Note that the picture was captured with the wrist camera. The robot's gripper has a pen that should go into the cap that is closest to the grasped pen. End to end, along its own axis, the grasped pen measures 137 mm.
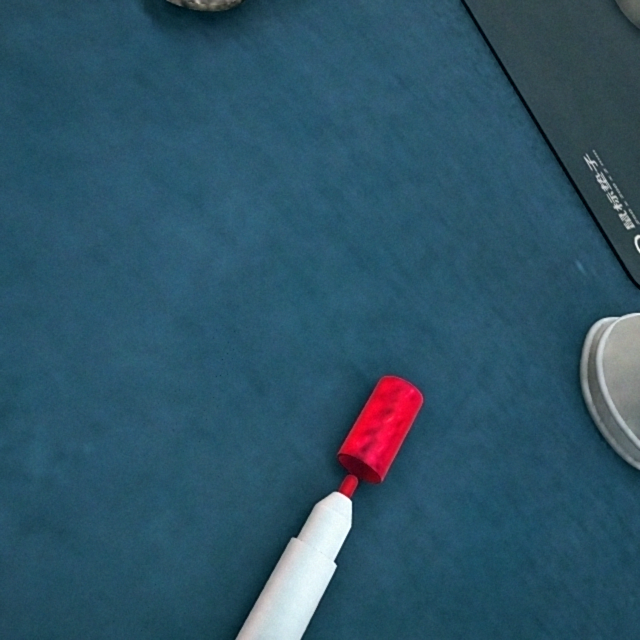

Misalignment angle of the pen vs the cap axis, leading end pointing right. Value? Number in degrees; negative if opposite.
-1
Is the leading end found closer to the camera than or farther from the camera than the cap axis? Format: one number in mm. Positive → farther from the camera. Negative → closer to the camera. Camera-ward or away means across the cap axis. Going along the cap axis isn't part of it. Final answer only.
-0.4
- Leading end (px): (353,476)
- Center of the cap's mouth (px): (358,469)
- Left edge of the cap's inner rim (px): (339,457)
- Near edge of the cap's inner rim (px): (362,462)
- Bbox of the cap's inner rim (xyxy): [339, 455, 378, 482]
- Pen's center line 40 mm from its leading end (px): (283,609)
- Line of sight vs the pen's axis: 74 deg
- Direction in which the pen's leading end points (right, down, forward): [0.49, -0.72, 0.49]
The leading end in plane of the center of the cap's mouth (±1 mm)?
No
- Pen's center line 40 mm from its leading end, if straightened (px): (281,607)
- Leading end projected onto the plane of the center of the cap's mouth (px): (358,468)
